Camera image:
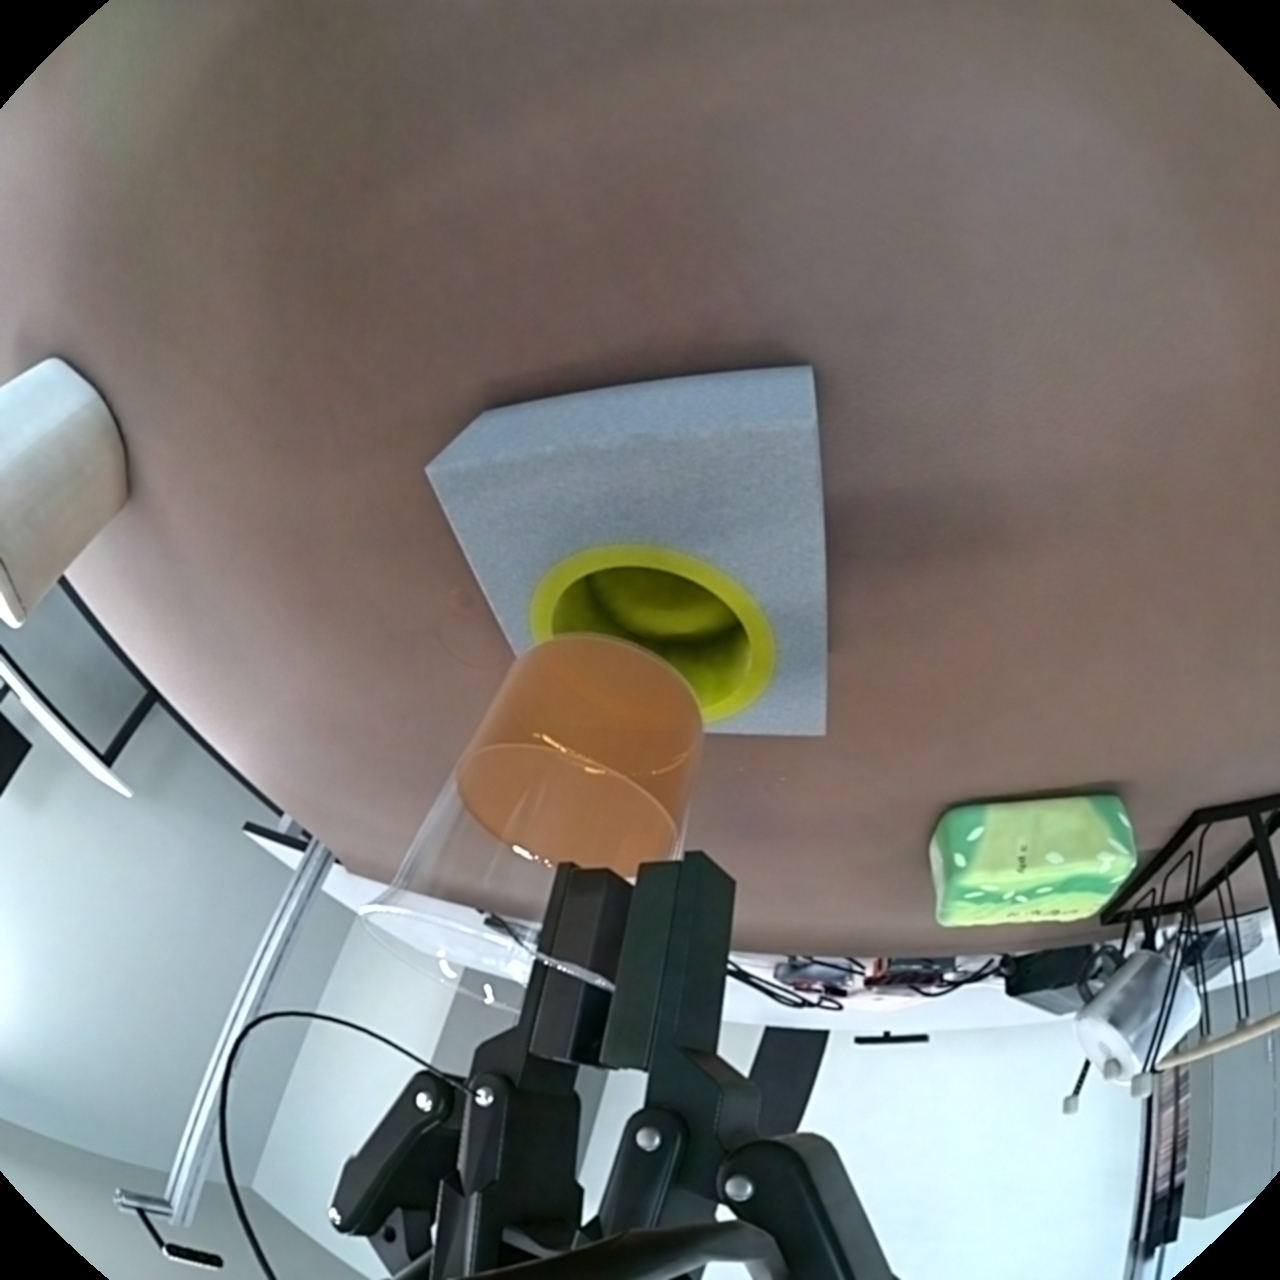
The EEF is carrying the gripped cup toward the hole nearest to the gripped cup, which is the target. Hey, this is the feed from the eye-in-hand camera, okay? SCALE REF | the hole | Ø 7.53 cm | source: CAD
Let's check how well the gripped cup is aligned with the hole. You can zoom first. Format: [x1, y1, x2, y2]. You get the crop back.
[290, 450, 970, 1130]
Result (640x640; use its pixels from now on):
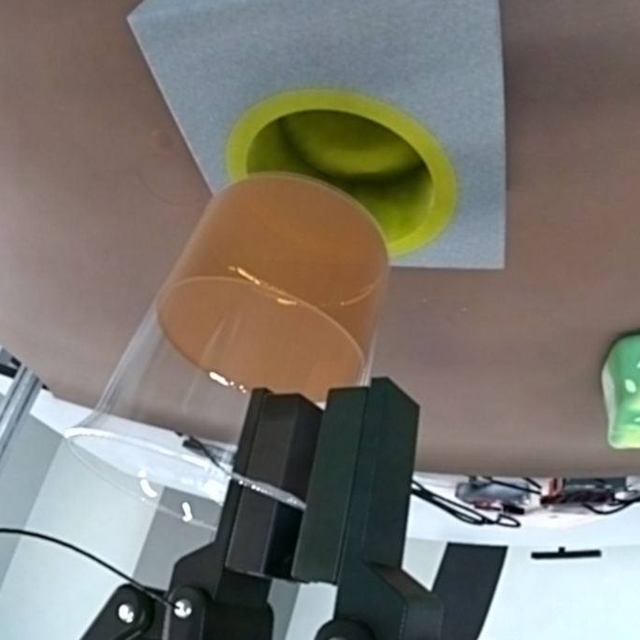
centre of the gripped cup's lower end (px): (297,241)

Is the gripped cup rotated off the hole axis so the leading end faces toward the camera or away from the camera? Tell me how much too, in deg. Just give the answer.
away, 6°

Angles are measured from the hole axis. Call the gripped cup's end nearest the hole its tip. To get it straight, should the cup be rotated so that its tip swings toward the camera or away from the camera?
Toward the camera
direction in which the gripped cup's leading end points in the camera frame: [0.22, -0.63, 0.74]
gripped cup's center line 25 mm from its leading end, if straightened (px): (277,299)
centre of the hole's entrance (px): (337,186)
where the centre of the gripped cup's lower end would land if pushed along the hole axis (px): (316,184)
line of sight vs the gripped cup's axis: 49°
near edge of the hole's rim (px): (362,115)
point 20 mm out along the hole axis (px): (325,225)

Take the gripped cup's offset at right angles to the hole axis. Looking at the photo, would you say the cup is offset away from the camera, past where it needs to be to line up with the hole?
Yes
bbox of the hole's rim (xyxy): [246, 109, 433, 246]
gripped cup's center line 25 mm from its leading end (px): (277,295)
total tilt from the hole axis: 6°
